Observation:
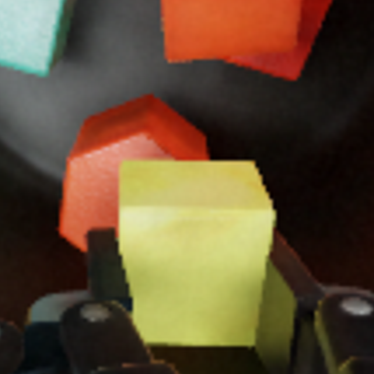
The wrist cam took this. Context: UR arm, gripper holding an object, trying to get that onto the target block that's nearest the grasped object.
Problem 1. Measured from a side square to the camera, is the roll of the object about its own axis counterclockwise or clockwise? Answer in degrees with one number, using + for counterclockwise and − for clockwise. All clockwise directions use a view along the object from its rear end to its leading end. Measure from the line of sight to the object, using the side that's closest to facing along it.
-12
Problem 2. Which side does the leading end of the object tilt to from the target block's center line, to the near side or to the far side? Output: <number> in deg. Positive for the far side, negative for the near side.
-2
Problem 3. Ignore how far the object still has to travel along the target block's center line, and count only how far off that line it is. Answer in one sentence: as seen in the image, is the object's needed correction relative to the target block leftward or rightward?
Its needed correction is leftward.
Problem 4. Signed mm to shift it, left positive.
12.7 mm
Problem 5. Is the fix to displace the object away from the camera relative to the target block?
Yes
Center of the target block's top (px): [131, 208]
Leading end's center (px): [182, 222]
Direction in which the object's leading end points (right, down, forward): [0.08, -0.49, 0.87]
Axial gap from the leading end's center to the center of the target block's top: 12.9 mm
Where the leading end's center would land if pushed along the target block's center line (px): [182, 203]
